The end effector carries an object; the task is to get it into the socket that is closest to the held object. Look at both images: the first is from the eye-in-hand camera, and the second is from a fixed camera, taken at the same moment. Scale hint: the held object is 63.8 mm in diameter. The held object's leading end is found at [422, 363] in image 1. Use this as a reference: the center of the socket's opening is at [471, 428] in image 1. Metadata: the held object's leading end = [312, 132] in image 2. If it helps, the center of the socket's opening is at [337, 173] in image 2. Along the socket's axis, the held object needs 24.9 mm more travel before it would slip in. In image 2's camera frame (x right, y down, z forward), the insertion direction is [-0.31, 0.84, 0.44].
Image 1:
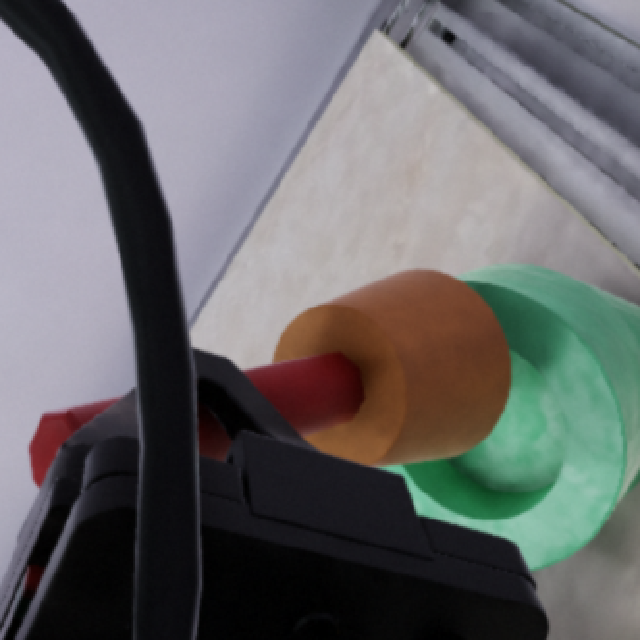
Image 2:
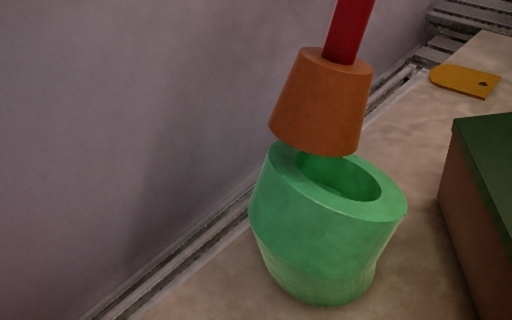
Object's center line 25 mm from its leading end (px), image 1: [383, 373]
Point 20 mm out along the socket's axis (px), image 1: [449, 445]
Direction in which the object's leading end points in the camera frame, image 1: [0.59, -0.02, 0.80]
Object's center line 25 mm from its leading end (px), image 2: [323, 99]
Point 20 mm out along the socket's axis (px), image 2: [349, 149]
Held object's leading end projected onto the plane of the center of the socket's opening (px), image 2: [299, 162]
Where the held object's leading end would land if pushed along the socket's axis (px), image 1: [451, 348]
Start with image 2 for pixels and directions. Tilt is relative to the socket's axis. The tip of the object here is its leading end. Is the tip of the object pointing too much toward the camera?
No
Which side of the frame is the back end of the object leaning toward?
Left
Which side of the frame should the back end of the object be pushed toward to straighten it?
Right
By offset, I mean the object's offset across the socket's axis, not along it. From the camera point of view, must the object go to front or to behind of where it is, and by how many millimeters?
To behind, 10 mm
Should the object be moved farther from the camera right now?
Yes
